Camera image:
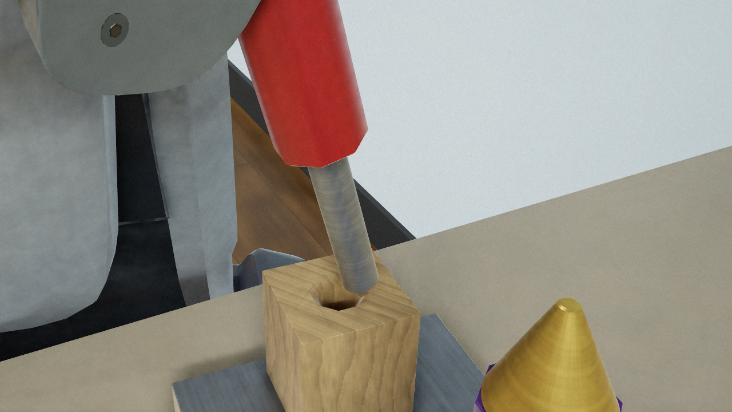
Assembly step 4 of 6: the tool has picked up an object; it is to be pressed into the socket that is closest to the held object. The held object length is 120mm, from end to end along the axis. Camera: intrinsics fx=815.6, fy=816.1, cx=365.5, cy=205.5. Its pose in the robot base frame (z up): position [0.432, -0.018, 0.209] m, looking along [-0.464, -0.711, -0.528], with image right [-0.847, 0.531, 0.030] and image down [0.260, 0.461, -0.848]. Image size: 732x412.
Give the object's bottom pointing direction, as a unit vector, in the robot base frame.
[-0.26, 0.01, -0.97]
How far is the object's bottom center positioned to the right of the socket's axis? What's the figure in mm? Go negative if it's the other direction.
+5.2
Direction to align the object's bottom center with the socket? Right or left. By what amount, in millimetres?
left, 5.2 mm
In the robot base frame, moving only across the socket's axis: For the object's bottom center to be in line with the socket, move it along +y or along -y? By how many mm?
-y, 8.6 mm
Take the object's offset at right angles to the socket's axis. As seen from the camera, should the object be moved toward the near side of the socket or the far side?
far
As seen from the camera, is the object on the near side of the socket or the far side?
near
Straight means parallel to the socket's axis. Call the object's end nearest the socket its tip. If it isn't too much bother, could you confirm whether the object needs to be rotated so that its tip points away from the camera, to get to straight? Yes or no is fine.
No
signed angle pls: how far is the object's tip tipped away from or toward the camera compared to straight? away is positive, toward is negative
+7°
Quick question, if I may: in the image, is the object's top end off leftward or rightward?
It is off 13° leftward.
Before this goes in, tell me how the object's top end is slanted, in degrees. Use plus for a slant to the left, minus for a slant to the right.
+13°
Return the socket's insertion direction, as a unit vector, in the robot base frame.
[0.00, 0.00, -1.00]
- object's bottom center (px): x=361, y=281
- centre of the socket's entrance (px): x=338, y=291
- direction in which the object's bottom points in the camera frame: [0.19, 0.76, 0.62]
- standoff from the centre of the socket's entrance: 8.3 mm
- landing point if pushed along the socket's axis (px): x=360, y=309
